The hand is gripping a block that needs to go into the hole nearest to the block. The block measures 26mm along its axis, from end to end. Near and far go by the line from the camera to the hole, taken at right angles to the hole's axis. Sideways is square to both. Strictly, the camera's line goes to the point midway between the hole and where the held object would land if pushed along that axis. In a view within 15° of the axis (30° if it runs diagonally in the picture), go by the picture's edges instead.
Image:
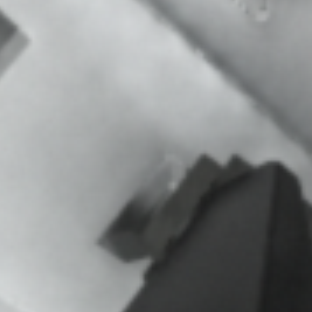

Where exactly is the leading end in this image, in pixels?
(188,211)
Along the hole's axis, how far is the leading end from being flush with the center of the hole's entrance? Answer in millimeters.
12 mm
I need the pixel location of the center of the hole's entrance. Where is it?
(154,214)
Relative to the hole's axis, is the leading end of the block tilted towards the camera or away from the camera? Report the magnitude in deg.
0°
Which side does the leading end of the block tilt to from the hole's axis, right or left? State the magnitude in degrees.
left, 1°
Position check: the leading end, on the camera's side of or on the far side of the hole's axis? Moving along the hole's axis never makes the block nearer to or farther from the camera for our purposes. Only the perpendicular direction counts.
camera's side
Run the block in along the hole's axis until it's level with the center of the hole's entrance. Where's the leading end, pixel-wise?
(160,184)
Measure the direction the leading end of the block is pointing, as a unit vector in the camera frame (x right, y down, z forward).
[-0.50, -0.13, 0.86]
